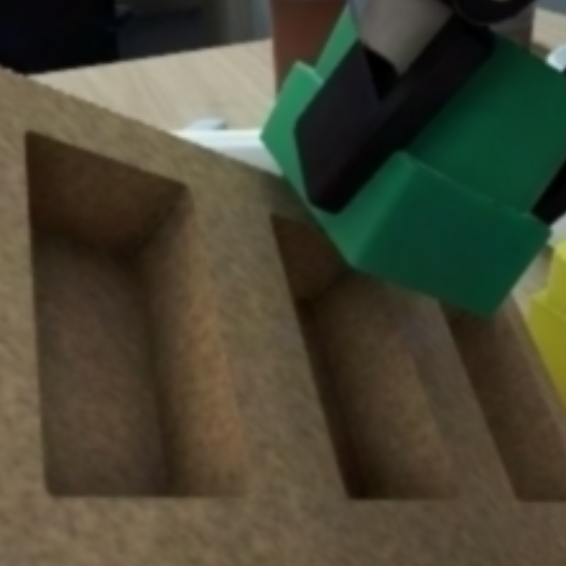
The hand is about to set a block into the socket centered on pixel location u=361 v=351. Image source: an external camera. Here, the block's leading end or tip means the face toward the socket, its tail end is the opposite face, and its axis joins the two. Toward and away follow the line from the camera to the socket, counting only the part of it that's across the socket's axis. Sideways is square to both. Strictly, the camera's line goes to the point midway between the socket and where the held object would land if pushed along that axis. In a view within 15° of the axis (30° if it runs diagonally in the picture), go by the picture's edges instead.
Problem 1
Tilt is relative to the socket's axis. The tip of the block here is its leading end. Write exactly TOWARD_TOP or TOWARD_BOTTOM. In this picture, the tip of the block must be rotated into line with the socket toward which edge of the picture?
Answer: TOWARD_TOP
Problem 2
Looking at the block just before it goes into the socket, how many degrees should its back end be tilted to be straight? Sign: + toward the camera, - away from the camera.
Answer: +12.0°
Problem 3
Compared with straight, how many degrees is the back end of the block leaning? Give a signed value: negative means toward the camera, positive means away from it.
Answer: +12.0°
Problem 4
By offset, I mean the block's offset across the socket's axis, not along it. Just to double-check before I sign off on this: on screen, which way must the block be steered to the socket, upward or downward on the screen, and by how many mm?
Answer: Downward, 21.2 mm
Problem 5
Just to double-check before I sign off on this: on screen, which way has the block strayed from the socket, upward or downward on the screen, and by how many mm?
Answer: Upward, 21.2 mm
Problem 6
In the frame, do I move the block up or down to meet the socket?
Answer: down
